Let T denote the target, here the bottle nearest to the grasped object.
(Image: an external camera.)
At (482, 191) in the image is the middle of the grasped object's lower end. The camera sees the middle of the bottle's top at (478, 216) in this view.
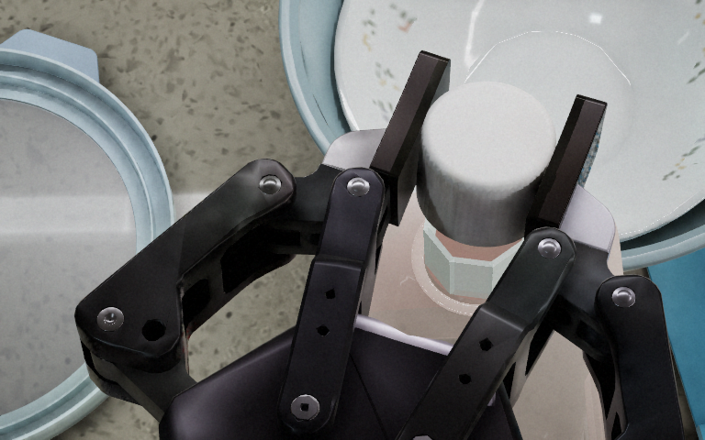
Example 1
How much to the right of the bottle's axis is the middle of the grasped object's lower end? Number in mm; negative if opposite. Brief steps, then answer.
Bottom at (482, 191), bottle at (478, 216)
Gap along the axis ≈ 4.0 mm
Pushed straight on, it lands at (482, 198)
Its miss has a component of 3.8 px right
Scale that way ≈ 4.19 px/mm
Offset = 3.8 / 4.19 = 0.9 mm
=> +0.9
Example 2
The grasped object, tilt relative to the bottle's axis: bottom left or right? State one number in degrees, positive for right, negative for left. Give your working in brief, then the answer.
Bottom at (482, 191)
20 mm back along its center line: (488, 143)
If it were straight, that would be at (483, 154)
The difference has a component of 4.5 px right
At about 4.4 px/mm, that's 4.5 / 4.4 = 1.0 mm
Its top leans asin(1.0 / 20) = 3° that way, so its bottom points left
=> -3
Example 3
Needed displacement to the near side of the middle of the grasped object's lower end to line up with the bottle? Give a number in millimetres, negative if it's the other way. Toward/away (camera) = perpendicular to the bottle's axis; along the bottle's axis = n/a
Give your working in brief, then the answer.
Bottom at (482, 191), bottle at (478, 216)
Gap along the axis ≈ 4.0 mm
Pushed straight on, it lands at (482, 198)
Its miss has a component of 17.7 px to the far side
Scale that way ≈ 3.79 px/mm
Offset = 17.7 / 3.79 = 4.7 mm
=> +4.7
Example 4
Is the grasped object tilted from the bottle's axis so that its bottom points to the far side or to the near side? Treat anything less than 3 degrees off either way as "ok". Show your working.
If it were straight, the grasped object would be seen about 25° from end-on
It's seen about 34° from end-on
Its top leans 34 - 25 = 9° to the far side, so its bottom points to the near side
=> Near side
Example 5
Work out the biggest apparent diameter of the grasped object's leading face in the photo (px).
134 px
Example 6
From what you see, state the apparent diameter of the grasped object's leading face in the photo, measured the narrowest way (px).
110 px
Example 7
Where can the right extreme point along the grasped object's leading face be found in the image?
(550, 194)
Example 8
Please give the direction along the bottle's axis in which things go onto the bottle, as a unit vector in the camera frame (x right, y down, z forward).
[0.06, 0.41, 0.91]
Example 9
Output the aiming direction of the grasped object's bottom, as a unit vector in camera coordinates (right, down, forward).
[0.00, 0.54, 0.84]
